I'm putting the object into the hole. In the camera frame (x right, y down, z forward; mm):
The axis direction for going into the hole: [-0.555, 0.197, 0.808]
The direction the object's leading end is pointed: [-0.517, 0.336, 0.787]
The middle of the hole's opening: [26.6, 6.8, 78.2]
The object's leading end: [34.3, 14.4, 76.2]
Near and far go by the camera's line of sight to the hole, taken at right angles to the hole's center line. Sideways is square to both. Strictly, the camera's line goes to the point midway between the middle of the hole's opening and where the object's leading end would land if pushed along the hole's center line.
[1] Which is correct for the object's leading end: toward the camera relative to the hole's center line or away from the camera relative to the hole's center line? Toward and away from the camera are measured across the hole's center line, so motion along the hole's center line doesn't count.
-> away

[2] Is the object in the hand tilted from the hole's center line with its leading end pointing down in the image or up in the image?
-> down

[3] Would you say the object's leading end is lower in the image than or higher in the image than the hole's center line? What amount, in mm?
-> 8.6 mm lower

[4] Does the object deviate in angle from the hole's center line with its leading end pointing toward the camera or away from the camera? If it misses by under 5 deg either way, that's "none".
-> none
